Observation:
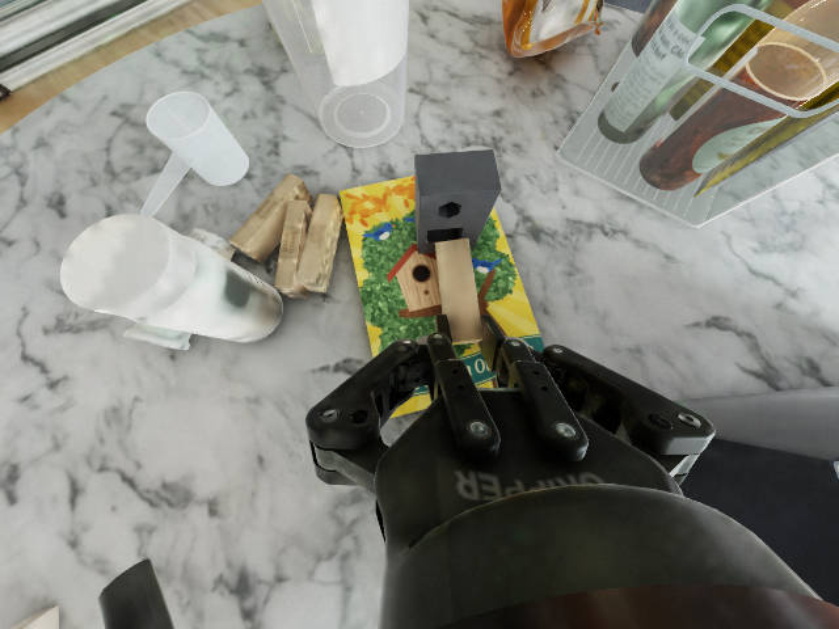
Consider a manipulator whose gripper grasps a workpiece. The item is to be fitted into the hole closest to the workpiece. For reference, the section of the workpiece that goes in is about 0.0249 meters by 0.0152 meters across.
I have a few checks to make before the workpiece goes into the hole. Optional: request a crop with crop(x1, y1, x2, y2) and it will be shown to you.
crop(340, 200, 530, 390)
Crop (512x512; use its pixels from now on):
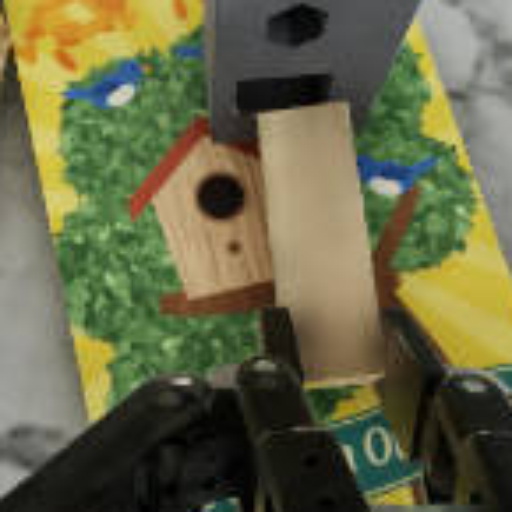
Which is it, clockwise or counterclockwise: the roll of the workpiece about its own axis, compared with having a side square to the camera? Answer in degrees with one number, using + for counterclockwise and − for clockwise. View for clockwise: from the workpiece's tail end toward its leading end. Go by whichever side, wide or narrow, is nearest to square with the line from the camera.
-4
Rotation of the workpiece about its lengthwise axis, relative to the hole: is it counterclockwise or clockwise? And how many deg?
counterclockwise, 8°
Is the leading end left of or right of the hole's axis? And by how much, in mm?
right, 4.0 mm
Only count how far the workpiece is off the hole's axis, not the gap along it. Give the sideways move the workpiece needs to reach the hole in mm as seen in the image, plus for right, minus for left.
-4.0 mm
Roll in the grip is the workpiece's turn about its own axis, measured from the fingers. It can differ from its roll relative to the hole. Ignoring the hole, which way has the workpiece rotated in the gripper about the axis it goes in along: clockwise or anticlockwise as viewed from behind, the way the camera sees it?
anticlockwise
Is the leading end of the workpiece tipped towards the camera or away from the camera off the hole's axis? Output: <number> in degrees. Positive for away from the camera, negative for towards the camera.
1
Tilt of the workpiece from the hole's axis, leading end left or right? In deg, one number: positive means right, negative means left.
0
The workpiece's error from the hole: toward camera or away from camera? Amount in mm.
Away from camera, 8.5 mm.
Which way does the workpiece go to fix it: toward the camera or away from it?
Toward the camera, 8.5 mm.
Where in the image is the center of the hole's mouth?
[282, 93]
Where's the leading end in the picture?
[301, 120]
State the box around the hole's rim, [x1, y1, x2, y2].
[234, 72, 335, 112]
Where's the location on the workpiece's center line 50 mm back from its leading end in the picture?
[325, 290]
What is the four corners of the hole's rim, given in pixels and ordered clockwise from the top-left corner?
[236, 80], [335, 72], [324, 105], [234, 112]
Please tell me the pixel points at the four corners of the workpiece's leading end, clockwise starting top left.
[256, 112], [347, 99], [343, 127], [259, 139]
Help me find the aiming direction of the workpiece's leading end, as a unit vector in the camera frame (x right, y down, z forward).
[-0.09, -0.96, 0.26]
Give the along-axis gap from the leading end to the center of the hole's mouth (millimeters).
4.3 mm
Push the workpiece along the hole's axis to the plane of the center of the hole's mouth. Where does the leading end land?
[299, 106]
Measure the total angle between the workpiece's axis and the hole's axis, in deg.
1°
